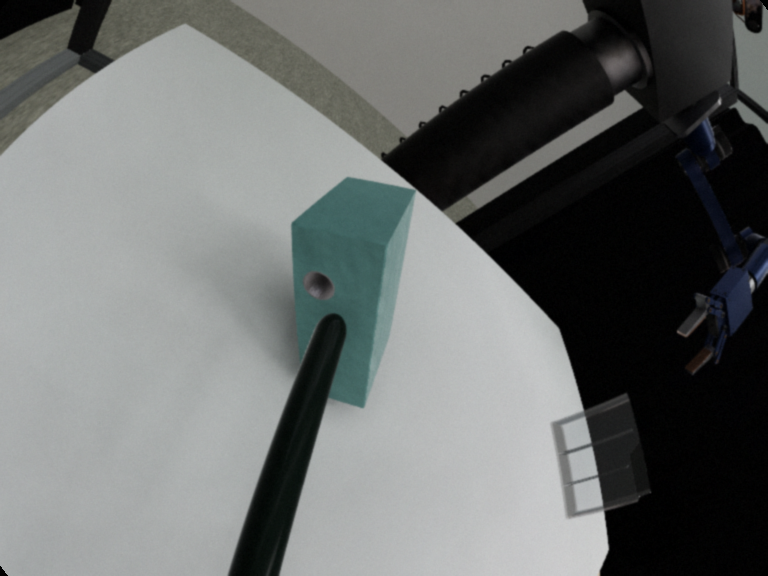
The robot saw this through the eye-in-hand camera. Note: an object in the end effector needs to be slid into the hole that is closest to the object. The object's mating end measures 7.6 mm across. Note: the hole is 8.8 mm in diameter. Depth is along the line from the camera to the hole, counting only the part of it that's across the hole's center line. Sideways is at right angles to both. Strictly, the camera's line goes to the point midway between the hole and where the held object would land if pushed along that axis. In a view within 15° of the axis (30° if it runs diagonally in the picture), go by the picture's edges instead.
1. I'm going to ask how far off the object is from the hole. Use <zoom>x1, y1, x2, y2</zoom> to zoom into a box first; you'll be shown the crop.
<zoom>260, 210, 460, 410</zoom>
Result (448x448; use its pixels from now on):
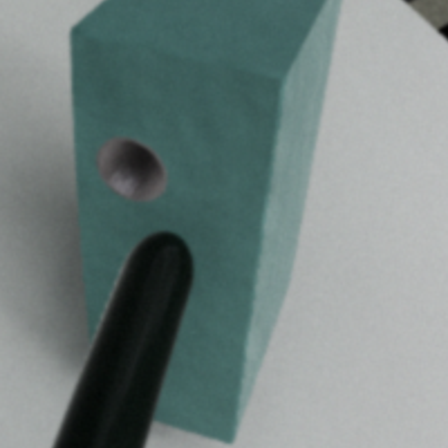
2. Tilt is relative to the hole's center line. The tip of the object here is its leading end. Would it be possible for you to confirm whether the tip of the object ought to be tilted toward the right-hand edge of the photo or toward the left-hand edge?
It ought to be tilted toward the right-hand edge.
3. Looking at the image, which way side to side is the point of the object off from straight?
Left
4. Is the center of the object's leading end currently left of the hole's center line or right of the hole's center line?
right
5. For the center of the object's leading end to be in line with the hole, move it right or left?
left
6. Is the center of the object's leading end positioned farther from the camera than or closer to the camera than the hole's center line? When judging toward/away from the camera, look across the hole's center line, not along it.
closer
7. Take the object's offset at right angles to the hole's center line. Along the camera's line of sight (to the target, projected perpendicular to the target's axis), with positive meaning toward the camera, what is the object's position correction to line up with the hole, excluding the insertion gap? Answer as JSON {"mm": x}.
{"mm": -5.1}
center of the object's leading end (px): (170, 239)
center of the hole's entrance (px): (131, 170)
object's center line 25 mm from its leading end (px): (104, 429)
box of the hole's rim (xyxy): [99, 140, 163, 198]
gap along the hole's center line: 11.3 mm
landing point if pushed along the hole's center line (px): (203, 180)
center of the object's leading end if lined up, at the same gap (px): (92, 225)
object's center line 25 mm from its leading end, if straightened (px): (72, 417)
